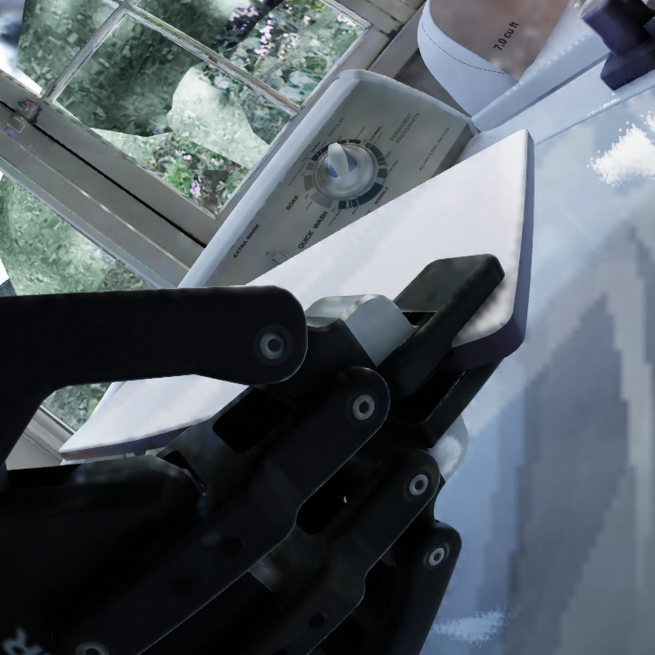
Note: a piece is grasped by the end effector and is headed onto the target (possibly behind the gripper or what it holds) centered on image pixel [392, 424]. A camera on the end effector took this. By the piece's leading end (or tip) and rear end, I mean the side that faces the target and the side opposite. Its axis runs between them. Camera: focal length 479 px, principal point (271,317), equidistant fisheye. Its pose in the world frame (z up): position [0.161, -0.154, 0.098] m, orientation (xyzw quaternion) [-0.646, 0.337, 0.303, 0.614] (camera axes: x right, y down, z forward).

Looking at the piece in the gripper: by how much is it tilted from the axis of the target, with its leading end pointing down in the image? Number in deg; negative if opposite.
15.0
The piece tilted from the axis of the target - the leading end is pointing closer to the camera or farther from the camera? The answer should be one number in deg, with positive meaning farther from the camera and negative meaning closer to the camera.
9.7
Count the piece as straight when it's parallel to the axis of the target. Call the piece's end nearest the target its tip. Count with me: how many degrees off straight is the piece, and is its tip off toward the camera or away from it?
9.7 degrees, away from the camera.
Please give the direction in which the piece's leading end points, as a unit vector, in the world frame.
[-0.26, 0.16, -0.95]
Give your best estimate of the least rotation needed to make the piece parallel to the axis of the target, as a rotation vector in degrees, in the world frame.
[-9, -15, 0]
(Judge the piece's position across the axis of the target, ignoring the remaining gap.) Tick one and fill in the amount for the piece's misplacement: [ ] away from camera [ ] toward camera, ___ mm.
Away from camera, 5.6 mm
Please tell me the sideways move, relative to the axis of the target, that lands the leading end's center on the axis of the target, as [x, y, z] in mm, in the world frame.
[0.3, -5.6, 0.0]
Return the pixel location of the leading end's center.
(258,328)
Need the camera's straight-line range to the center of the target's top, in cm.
23.9 cm
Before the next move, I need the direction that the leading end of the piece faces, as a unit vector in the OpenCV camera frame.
[0.60, 0.77, 0.21]
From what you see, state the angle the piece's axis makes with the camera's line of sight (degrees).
77.7
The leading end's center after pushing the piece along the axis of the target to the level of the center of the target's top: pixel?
(388,422)
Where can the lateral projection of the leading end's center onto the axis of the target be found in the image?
(259,328)
